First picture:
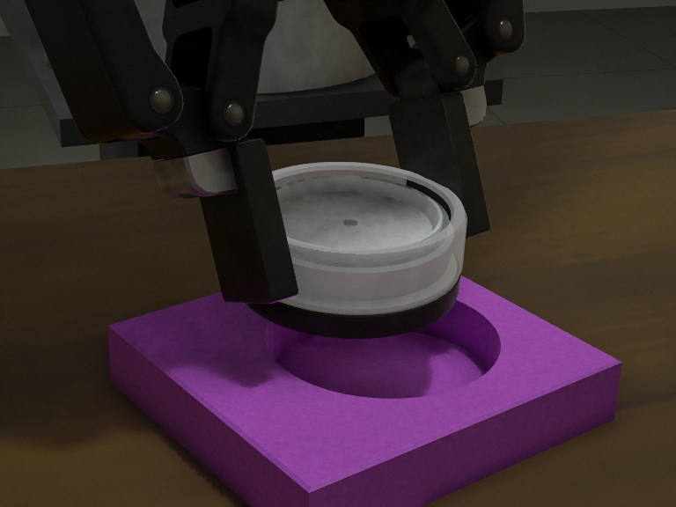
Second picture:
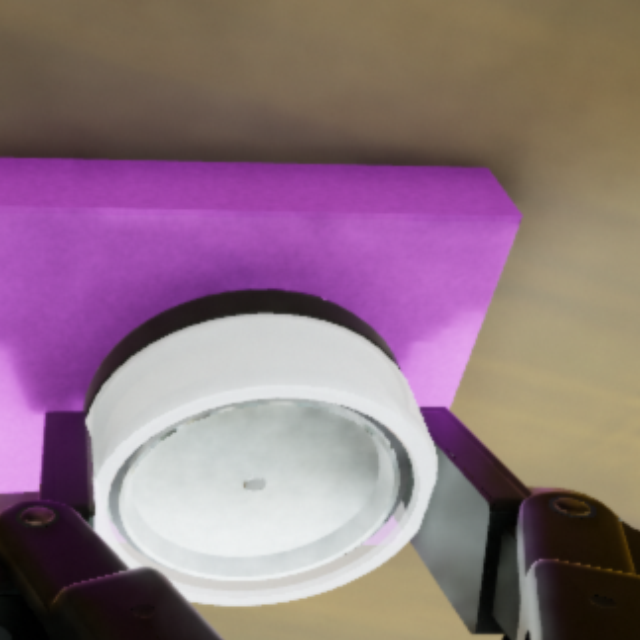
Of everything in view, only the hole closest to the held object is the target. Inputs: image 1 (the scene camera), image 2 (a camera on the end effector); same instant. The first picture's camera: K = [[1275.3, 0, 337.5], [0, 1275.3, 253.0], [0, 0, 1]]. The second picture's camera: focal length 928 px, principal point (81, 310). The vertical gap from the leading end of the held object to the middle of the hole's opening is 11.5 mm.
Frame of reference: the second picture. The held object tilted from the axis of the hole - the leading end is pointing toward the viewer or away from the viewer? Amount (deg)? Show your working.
Leading end at (239, 409)
20 mm back along its center line: (256, 494)
If it were straight, that would be at (256, 492)
The difference has a component of 2.1 px away from the viewer
At about 3.89 px/mm, that's 2.1 / 3.89 = 0.5 mm
Its rear end leans asin(0.5 / 20) = 1° that way, so its leading end points toward the viewer
Answer: 1 degree toward

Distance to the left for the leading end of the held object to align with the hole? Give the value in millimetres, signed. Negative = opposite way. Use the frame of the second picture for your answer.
-0.6

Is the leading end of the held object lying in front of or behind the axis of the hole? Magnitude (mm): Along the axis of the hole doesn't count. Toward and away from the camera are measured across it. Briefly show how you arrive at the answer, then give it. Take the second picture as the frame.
The second picture: leading end at (239, 409), hole at (242, 408)
The first picture: leading end at (346, 285), hole at (382, 337)
Let g be the gap along the axis, d the offset away from the second picture's camera, and s the offset to the right in the second picture
s ≈ -0.6 mm
In the second picture it looks 0.0 mm out along the axis: 0.71 g + 0.71 d = 0.0
In the first picture it looks 13.0 mm out along the axis: 0.88 g - 0.27 d + 0.4 s = 13.0
Solving: g = 11.5 mm, d = -11.5 mm
Answer: 11.5 mm in front
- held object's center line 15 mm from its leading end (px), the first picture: (349, 232)
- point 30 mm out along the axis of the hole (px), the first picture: (387, 231)
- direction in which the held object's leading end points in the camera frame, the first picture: [-0.04, 0.90, 0.44]
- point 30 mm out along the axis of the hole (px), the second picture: (267, 527)
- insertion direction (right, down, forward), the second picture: [-0.01, -0.62, 0.79]
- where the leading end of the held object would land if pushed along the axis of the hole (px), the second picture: (230, 367)
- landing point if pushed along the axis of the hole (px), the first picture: (345, 324)
